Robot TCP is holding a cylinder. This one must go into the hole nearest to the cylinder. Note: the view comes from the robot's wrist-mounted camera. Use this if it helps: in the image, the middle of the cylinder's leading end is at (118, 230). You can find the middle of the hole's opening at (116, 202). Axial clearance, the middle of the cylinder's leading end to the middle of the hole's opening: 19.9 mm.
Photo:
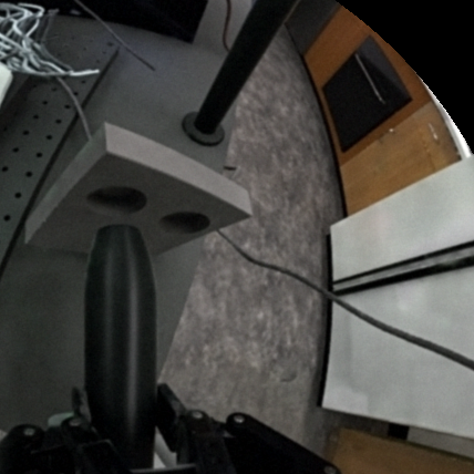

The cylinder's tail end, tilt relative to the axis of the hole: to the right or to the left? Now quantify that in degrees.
Left, 1°
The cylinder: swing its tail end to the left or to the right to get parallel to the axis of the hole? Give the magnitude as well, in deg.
Right, 1°
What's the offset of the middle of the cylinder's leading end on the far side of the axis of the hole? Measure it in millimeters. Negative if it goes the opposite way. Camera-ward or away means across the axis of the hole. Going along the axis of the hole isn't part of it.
-2
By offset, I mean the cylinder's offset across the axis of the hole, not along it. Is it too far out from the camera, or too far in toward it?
Too far in toward the camera, 2 mm.
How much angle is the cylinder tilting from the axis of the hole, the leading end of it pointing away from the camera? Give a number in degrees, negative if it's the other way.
-4
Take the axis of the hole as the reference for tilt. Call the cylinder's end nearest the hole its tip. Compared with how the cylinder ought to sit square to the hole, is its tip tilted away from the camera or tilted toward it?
Toward it
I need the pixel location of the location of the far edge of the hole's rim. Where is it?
(116, 215)
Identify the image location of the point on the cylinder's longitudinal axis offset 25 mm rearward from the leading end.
(120, 274)
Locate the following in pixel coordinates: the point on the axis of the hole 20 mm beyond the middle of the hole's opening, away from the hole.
(117, 232)
